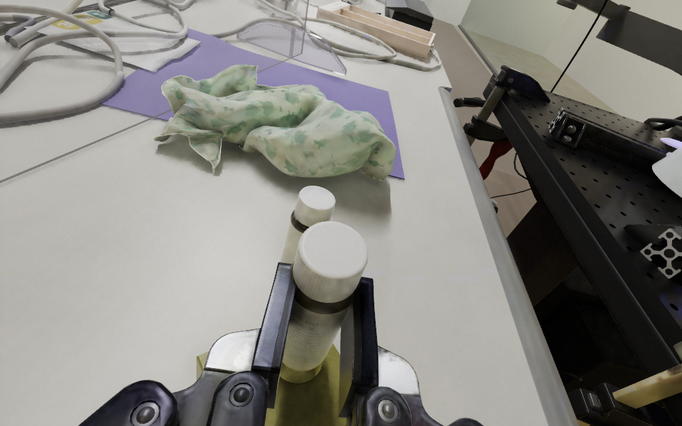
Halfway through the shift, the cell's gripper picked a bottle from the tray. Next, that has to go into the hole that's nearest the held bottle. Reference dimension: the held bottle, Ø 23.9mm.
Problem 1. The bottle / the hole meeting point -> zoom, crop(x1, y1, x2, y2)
crop(130, 136, 420, 426)
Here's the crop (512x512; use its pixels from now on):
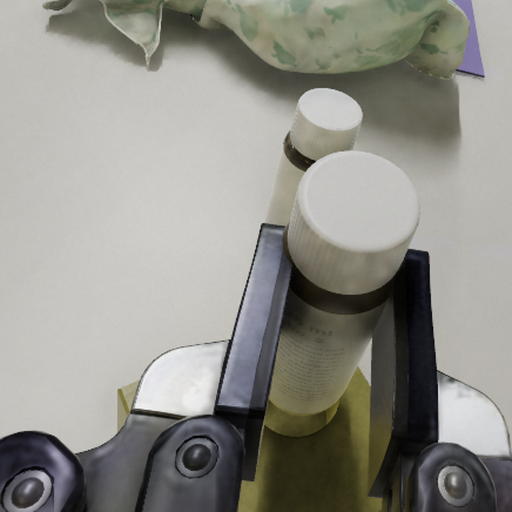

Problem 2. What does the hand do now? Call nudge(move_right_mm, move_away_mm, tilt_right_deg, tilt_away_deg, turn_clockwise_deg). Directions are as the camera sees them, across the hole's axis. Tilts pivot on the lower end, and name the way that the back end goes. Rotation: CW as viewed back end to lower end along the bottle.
nudge(-0.2, -0.5, 1, 8, 0)
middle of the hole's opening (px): (295, 388)
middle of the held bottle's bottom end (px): (303, 370)
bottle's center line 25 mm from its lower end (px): (316, 330)
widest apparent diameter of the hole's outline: 93 px
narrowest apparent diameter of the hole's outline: 89 px
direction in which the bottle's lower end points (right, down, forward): [-0.21, 0.65, 0.73]
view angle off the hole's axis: 27°
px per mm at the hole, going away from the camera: 3.6
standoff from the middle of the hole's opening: 9.6 mm
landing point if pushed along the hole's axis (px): (296, 387)
